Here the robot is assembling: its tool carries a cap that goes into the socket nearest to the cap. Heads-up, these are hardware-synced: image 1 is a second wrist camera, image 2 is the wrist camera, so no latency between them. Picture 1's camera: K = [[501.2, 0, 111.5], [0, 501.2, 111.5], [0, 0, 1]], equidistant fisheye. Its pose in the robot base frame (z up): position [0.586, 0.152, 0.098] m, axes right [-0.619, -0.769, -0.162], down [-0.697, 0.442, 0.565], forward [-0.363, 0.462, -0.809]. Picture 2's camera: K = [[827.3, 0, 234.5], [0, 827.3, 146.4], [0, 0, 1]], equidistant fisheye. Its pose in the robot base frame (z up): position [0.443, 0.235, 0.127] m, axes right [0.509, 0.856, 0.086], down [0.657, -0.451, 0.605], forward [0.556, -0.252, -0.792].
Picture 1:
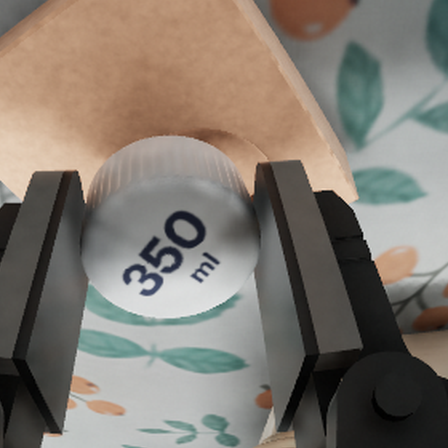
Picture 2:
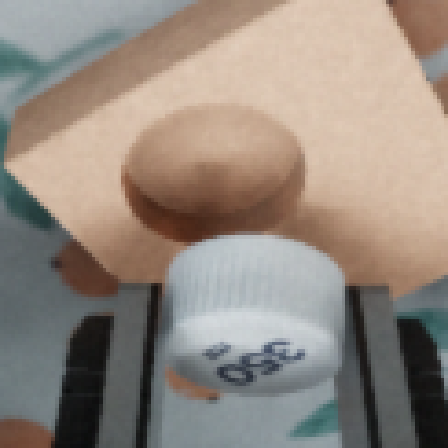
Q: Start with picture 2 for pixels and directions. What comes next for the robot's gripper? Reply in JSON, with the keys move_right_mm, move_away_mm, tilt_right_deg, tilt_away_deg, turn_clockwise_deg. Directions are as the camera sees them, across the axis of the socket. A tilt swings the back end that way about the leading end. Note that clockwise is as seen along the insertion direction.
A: {"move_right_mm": -4.7, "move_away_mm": -10.2, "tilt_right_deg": 10, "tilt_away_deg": -11, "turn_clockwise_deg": 0}
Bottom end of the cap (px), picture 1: x=167, y=208
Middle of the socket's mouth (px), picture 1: x=201, y=187
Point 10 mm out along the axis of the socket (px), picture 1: x=200, y=221
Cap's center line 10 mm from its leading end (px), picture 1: x=170, y=240
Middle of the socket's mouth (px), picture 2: x=214, y=179
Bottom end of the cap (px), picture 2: x=255, y=283
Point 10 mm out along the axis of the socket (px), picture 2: x=218, y=218
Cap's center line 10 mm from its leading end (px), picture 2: x=252, y=336
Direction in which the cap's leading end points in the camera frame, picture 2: [0.07, -0.75, 0.65]
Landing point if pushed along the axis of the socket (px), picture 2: x=246, y=219
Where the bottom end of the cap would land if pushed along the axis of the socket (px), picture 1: x=173, y=153
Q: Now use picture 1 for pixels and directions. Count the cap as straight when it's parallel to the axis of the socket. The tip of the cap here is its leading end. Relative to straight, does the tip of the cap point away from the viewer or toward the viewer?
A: away
